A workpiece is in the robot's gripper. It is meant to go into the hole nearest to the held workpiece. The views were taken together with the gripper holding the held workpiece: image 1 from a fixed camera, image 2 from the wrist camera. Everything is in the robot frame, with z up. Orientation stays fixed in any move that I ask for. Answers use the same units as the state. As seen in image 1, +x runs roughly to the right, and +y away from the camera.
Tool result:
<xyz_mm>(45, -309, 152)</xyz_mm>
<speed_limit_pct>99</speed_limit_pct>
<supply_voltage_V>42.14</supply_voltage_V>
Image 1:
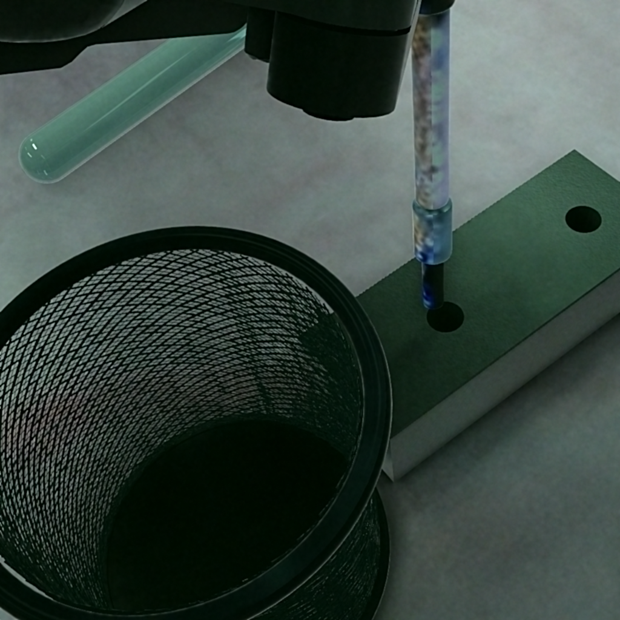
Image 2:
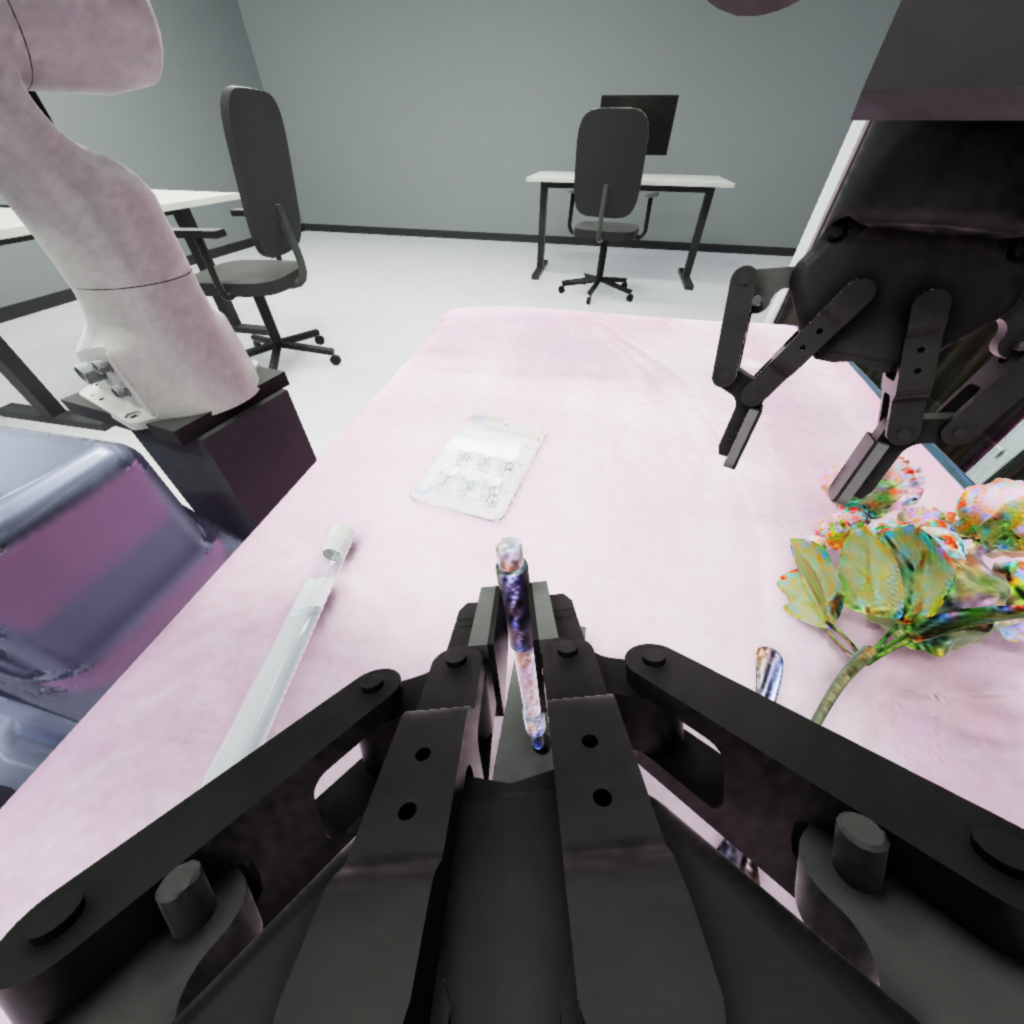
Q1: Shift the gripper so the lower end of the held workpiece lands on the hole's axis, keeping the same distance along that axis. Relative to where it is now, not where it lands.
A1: (3, 0, 0)
